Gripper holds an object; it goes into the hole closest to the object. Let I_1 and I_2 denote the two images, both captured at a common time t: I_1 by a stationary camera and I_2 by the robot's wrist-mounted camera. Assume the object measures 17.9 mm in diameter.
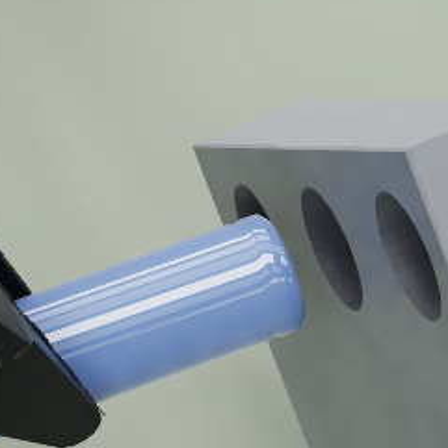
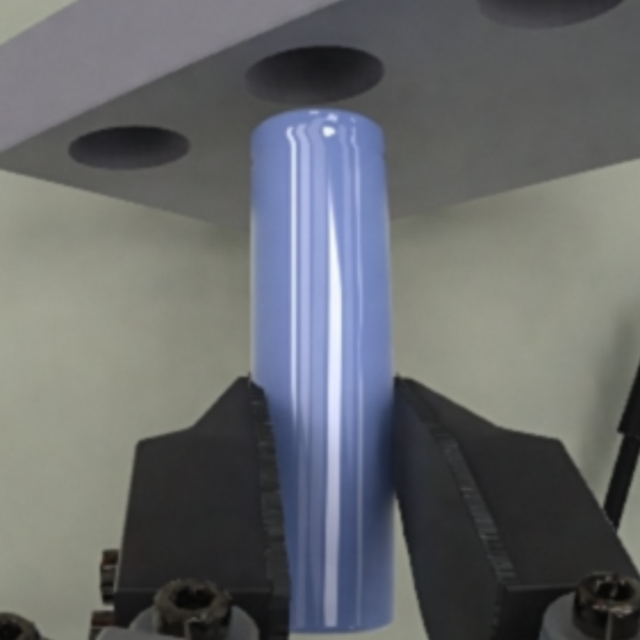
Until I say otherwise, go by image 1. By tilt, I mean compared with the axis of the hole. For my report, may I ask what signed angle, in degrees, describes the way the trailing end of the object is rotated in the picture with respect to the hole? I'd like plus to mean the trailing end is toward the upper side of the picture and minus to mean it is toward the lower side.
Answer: +3°

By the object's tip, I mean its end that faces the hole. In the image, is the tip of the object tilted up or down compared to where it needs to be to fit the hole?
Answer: down

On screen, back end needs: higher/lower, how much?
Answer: Lower, 3°

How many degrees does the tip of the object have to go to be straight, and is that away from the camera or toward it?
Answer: 2°, away from the camera

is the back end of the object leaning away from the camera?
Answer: yes

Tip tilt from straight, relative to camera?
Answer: 2° toward the camera.
